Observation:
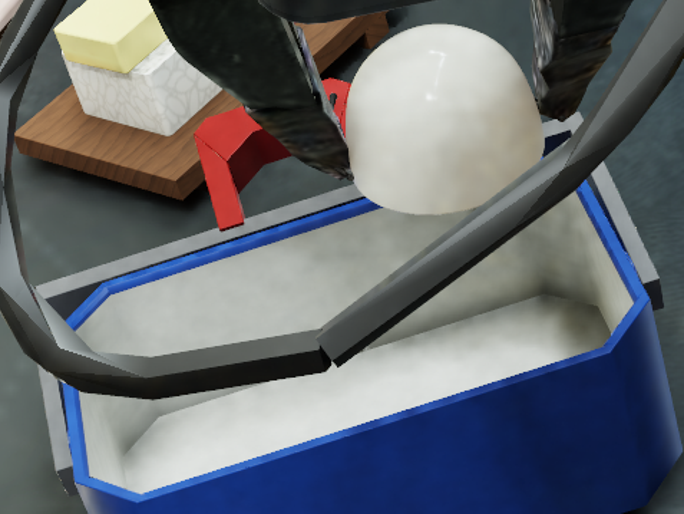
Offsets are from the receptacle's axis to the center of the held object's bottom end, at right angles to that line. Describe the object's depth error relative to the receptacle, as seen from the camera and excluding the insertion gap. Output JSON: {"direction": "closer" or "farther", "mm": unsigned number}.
{"direction": "closer", "mm": 7.6}
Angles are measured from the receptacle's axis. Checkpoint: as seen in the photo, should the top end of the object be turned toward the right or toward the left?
left
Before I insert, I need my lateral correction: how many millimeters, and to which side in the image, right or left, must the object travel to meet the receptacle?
31.0 mm, left
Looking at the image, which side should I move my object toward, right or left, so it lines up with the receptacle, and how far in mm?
Left, 31.0 mm
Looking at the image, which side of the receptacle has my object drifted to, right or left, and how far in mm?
Right, 31.0 mm
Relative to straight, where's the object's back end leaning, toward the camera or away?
It's leaning toward the camera.
